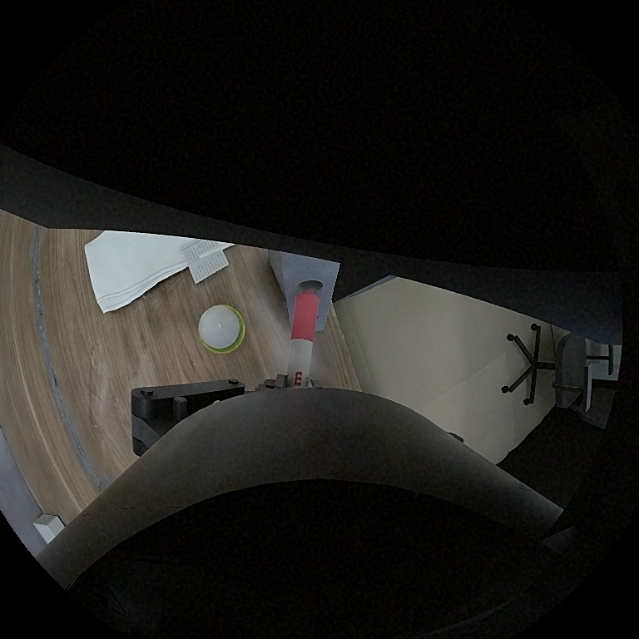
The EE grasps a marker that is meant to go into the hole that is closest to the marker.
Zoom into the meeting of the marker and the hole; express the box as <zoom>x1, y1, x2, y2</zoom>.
<zoom>230, 260, 360, 390</zoom>
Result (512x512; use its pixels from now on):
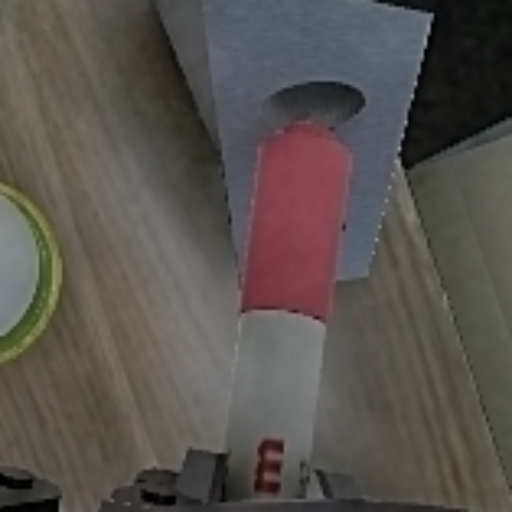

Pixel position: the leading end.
[308, 131]

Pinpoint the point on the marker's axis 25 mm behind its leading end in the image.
[292, 252]

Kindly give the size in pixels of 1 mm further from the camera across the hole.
2.3

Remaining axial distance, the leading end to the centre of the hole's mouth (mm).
3.1 mm

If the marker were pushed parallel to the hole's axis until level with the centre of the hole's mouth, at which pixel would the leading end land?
[306, 117]

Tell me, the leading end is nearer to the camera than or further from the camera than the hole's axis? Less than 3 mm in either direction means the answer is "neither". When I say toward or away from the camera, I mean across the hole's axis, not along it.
further

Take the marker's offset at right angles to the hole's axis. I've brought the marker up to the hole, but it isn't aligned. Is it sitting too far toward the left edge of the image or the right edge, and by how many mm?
The left edge, 1.3 mm

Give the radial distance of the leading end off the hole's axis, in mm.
4.3 mm
